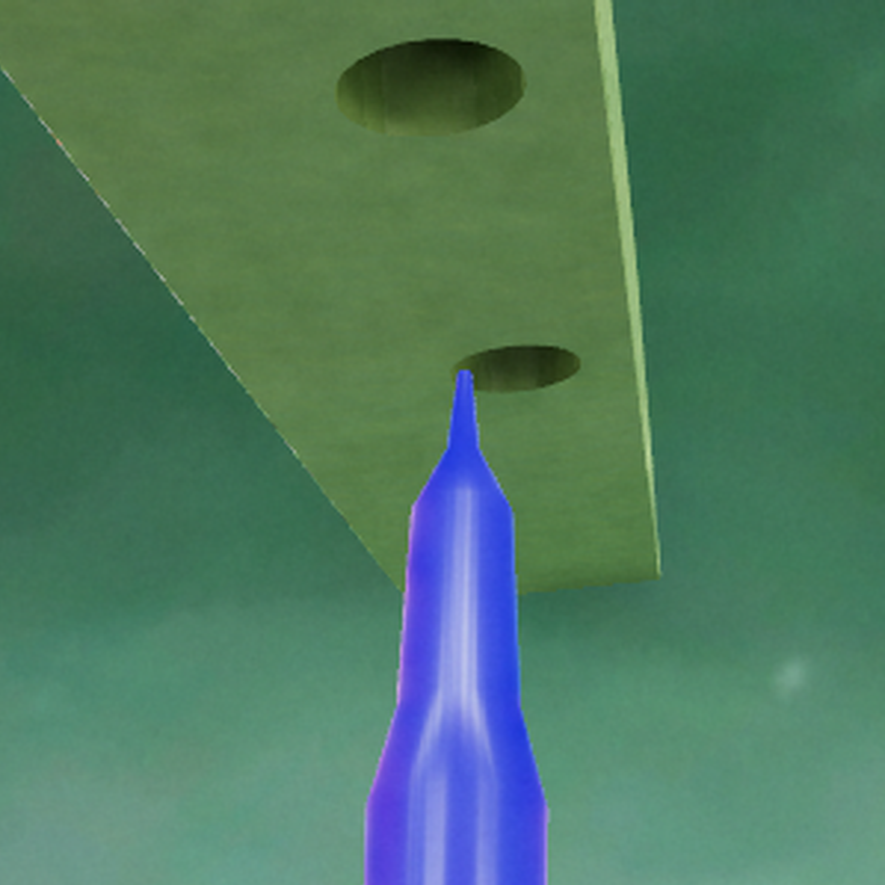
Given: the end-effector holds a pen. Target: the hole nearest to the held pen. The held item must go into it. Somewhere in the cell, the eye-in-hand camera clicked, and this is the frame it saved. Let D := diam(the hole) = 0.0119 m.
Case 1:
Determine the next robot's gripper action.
Tilt the pen's tail end 5° right and 10° to the far side, pivoting on its leading end. Move the pen 0.8 mm left and 2.8 mm to the far side. Then push it straight in.
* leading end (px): x=464, y=373
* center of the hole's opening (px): x=430, y=90
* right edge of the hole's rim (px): x=526, y=82
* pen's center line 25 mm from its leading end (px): x=457, y=774
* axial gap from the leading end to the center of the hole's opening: 18.8 mm
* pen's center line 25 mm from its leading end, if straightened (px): x=495, y=787
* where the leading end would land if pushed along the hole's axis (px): x=441, y=66
